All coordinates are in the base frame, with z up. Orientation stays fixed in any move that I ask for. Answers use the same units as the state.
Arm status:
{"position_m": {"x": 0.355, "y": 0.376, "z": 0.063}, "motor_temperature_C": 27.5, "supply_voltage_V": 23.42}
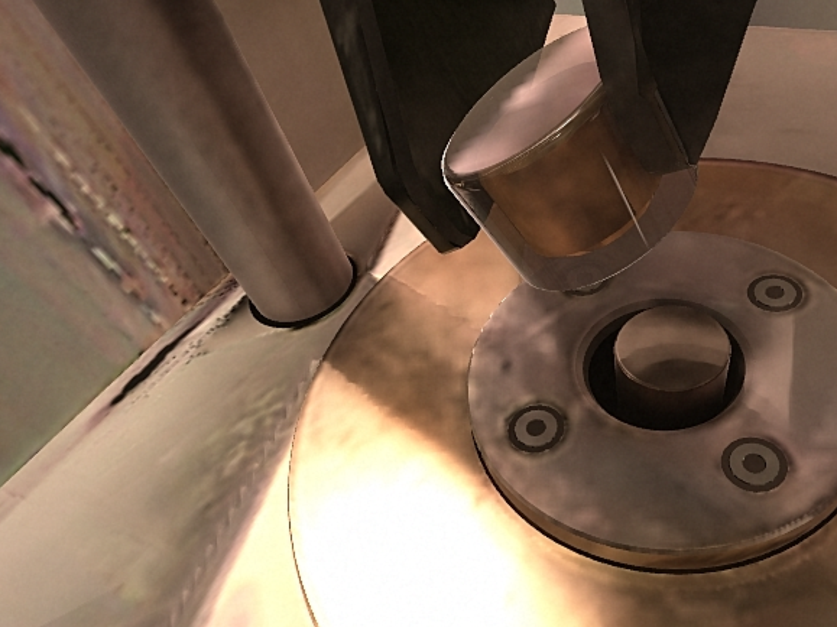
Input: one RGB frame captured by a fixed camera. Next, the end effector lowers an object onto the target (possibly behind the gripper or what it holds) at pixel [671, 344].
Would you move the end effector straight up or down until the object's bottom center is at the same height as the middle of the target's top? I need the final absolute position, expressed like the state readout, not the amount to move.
{"x": 0.355, "y": 0.376, "z": 0.035}

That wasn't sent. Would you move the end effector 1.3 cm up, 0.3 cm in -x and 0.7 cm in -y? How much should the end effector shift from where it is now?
{"x": -0.003, "y": -0.007, "z": 0.013}
